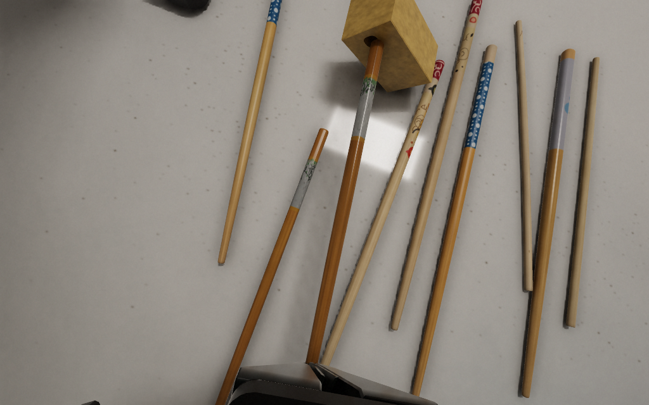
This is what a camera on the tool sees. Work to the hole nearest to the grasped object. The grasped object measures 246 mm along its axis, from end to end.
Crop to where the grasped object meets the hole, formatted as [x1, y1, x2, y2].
[340, 0, 440, 100]
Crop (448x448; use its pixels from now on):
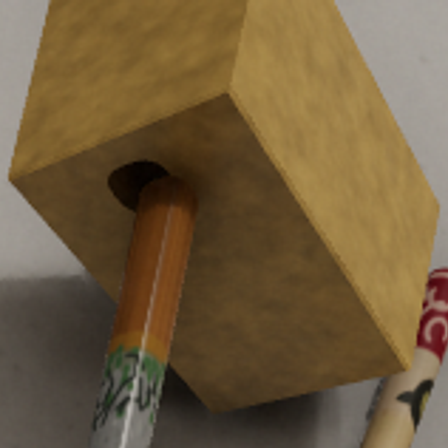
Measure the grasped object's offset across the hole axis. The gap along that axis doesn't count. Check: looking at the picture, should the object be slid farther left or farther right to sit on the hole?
Farther left
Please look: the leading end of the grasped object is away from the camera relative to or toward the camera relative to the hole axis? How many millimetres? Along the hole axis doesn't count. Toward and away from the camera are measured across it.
0 mm
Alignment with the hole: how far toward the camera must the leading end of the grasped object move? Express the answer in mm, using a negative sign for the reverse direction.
0
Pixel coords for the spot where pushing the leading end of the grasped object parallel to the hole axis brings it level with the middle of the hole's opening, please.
x=171, y=189
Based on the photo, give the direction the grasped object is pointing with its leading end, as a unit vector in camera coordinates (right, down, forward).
[0.21, -0.97, 0.13]
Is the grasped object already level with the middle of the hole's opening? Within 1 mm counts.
yes
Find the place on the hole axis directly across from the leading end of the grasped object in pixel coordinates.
x=142, y=190
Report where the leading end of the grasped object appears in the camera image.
x=170, y=193
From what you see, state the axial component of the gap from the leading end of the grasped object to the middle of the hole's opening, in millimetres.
1 mm
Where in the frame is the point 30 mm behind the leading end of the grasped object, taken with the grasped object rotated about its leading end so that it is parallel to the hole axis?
x=122, y=414
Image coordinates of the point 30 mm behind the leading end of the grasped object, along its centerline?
x=124, y=417
